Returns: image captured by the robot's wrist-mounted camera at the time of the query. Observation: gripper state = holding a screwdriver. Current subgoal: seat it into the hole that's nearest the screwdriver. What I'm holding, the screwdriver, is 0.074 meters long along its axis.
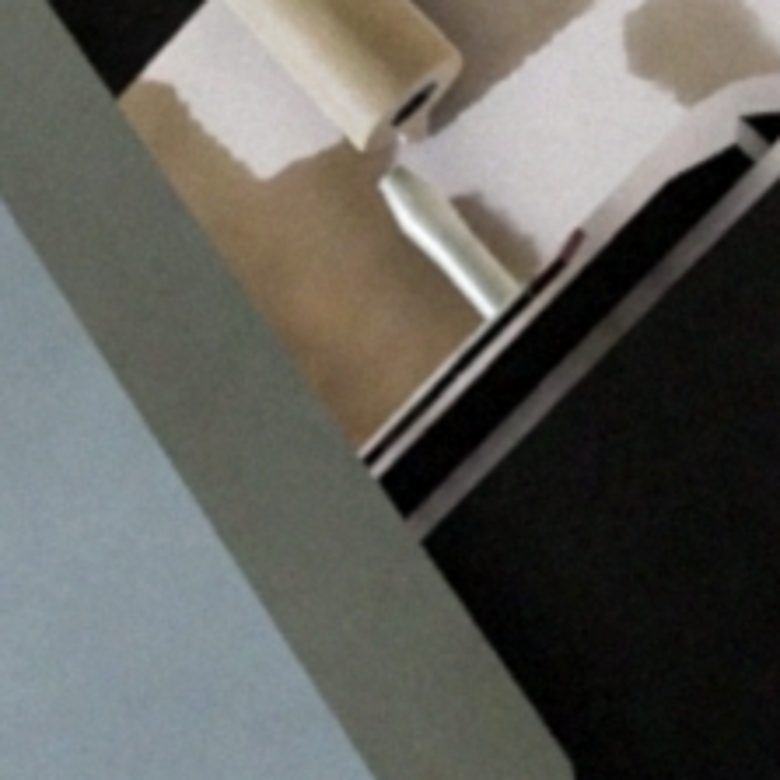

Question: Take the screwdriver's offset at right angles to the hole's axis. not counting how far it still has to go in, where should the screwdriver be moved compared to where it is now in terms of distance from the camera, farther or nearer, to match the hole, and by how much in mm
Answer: nearer, 5.2 mm
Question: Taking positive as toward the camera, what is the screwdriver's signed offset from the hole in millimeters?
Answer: -5.2 mm
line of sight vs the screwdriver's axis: 79 degrees
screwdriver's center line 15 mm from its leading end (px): [489, 287]
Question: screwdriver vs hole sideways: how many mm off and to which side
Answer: 6.7 mm, left
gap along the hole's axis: 2.5 mm
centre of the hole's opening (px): [414, 104]
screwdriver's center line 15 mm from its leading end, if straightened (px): [490, 286]
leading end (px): [390, 175]
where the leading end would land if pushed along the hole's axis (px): [374, 157]
